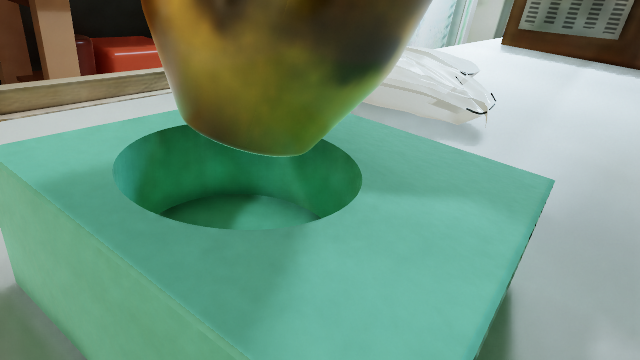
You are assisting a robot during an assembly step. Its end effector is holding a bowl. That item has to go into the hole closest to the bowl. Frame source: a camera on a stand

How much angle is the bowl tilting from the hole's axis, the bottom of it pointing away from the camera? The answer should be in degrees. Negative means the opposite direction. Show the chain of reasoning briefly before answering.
If it were straight, the bowl would be seen about 69° from end-on
It's seen about 73° from end-on
Its top leans 73 - 69 = 4° further from the camera, so its bottom points nearer to the camera
=> -4
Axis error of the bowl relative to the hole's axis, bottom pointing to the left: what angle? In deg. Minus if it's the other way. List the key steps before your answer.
Bottom at [246, 131]
30 mm back along its center line: [275, 24]
If it were straight, that would be at [251, 19]
The difference has a component of 24.5 px to the right
At about 3.99 px/mm, that's 24.5 / 3.99 = 6.1 mm
Its top leans asin(6.1 / 30) = 12° that way, so its bottom points to the left
=> 12
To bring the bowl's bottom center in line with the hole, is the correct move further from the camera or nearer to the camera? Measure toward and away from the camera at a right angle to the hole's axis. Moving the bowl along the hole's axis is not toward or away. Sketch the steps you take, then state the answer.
Bottom at [246, 131], hole at [245, 161]
Gap along the axis ≈ 7.0 mm
Pushed straight in, it lands at [245, 154]
Its miss has a component of 7.5 px further from the camera
Scale that way ≈ 1.45 px/mm
Offset = 7.5 / 1.45 = 5.2 mm
=> nearer
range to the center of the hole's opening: 11.4 cm
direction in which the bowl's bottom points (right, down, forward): [-0.31, 0.88, 0.35]
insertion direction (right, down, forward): [-0.12, 0.88, 0.45]
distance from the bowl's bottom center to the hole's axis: 5.2 mm
